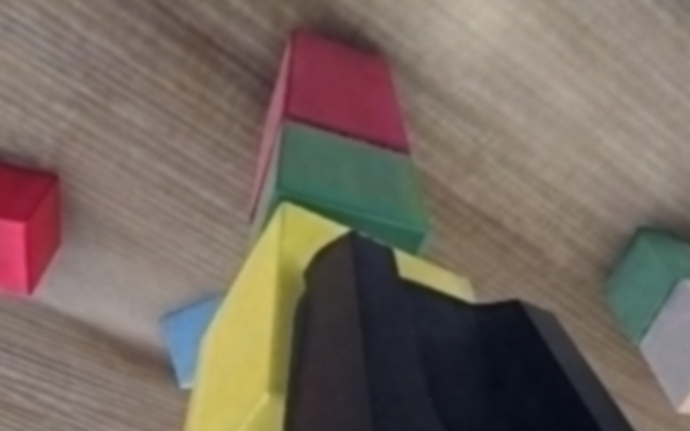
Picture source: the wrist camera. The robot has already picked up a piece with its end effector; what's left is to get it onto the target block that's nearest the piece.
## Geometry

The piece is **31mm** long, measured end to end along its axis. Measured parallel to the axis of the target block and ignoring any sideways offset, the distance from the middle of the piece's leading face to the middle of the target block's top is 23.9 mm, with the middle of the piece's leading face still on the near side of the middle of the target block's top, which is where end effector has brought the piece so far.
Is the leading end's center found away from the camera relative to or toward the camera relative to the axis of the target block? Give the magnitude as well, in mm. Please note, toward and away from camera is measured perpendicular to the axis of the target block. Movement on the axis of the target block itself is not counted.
toward, 11.6 mm

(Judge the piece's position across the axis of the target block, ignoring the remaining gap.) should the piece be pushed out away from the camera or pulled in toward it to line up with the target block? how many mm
pushed out away from the camera, 11.6 mm

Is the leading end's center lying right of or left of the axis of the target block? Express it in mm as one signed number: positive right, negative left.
-0.3

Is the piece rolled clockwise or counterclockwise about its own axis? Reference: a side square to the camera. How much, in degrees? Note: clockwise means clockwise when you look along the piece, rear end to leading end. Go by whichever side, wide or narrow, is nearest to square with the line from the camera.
clockwise, 29°

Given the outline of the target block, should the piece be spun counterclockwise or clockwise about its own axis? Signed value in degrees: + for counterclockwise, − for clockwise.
11

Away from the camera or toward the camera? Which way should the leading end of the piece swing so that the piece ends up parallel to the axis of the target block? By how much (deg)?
away, 4°

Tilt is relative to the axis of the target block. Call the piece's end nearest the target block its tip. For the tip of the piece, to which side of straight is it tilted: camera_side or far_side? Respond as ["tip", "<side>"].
["tip", "camera_side"]

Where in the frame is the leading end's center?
(330, 310)

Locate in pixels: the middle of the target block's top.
(331, 275)

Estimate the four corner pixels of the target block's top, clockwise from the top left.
(273, 187), (435, 230), (377, 346), (236, 315)

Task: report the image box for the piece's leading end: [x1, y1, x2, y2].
[200, 197, 471, 394]

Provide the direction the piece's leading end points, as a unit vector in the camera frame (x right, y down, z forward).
[-0.01, -0.68, 0.73]

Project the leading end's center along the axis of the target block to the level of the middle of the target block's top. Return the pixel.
(328, 221)

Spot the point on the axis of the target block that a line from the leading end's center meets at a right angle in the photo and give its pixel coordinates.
(333, 367)
